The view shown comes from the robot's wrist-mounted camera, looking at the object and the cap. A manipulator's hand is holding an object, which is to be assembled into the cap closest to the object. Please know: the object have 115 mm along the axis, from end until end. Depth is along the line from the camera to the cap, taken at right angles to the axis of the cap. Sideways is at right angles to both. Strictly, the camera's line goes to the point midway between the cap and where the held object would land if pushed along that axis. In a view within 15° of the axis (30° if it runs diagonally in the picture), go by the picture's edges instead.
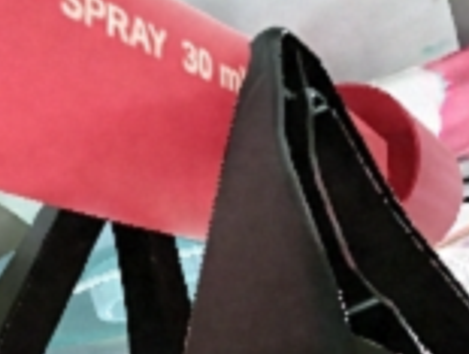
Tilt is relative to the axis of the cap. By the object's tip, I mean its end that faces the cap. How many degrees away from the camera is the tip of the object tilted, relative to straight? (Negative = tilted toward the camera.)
-6°

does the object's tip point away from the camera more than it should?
no
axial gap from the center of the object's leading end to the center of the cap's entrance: 3.0 mm
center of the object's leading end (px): [329, 177]
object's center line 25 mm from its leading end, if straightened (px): [275, 149]
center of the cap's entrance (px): [341, 160]

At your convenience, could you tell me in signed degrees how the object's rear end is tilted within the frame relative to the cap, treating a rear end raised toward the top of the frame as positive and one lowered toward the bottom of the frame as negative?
-5°

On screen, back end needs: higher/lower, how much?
Higher, 5°
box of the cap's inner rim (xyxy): [272, 87, 416, 236]
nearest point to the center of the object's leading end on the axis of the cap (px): [336, 157]
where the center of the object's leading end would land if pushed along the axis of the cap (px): [335, 180]
